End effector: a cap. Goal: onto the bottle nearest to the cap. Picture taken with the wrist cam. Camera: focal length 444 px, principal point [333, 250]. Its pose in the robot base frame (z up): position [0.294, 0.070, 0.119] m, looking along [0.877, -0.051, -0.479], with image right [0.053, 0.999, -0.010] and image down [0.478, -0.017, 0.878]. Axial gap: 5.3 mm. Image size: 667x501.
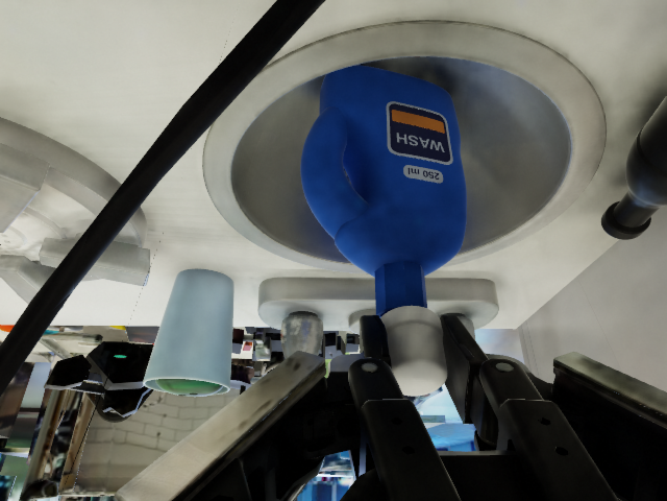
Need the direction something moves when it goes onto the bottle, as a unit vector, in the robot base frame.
[0.00, 0.00, -1.00]
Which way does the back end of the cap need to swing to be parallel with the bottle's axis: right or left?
Left
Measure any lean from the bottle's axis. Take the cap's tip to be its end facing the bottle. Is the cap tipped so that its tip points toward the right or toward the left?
Its tip points toward the left.
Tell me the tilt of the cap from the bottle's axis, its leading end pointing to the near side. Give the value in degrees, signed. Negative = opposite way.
-24
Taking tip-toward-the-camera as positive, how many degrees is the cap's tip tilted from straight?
-24 degrees
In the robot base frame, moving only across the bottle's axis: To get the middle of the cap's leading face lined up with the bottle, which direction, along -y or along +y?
-y
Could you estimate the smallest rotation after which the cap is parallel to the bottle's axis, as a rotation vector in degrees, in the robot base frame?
[1, 24, 0]
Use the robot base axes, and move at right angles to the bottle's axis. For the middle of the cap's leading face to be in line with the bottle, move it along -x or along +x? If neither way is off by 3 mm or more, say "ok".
ok
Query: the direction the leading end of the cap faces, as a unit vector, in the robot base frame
[0.40, -0.02, -0.91]
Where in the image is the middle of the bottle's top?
[402, 315]
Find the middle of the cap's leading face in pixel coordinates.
[408, 328]
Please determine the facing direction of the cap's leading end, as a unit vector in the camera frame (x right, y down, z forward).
[0.01, -0.61, 0.79]
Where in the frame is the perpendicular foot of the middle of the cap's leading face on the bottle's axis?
[402, 328]
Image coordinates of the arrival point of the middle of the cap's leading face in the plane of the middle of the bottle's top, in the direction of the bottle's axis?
[407, 315]
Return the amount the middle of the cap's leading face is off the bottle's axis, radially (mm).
2.0 mm
